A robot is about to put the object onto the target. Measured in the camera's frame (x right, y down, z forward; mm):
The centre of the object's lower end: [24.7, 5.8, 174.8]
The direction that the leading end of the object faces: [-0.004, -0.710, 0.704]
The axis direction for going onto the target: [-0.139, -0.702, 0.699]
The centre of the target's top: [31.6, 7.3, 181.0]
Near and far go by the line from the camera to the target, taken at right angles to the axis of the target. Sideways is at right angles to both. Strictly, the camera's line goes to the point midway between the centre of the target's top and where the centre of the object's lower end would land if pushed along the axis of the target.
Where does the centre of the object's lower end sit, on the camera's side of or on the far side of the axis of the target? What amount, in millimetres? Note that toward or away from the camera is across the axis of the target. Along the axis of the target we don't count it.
7 mm to the camera's side

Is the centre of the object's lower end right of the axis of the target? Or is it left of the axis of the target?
Left

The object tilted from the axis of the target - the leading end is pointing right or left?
Right
